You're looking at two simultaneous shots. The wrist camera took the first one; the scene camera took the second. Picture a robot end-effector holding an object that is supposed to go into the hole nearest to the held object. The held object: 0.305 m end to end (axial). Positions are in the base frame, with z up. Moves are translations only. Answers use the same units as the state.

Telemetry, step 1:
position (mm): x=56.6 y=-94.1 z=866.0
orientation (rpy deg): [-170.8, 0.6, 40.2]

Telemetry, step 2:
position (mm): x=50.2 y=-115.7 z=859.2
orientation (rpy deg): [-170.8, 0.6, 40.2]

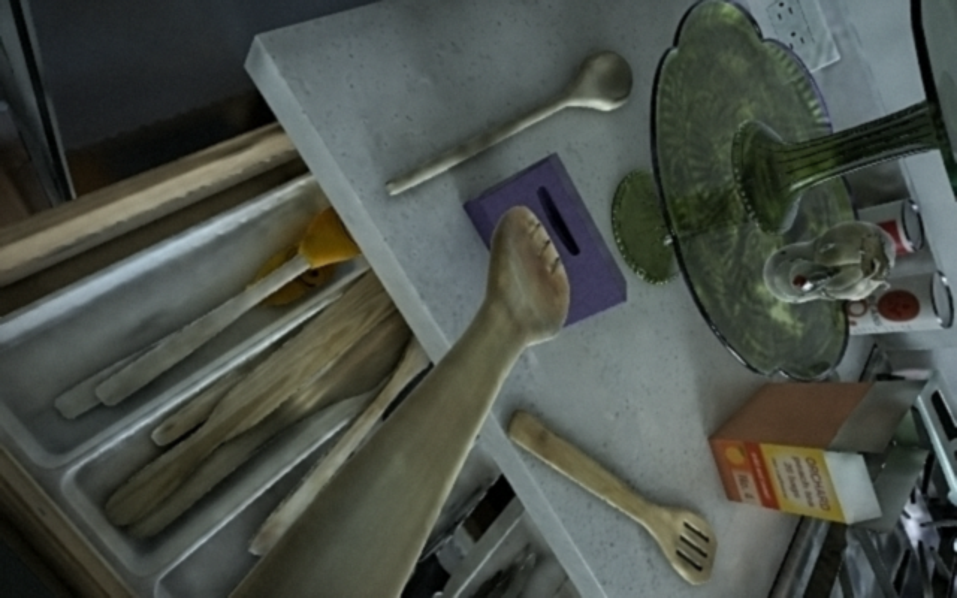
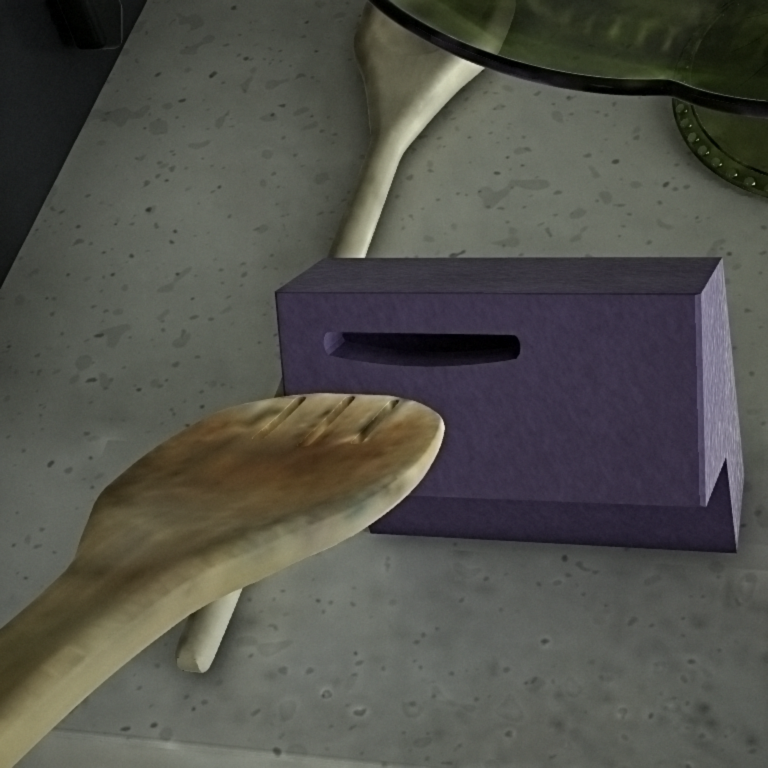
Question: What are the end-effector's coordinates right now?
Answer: x=50.2 y=-115.7 z=859.2
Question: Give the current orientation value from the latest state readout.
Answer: [-170.8, 0.6, 40.2]
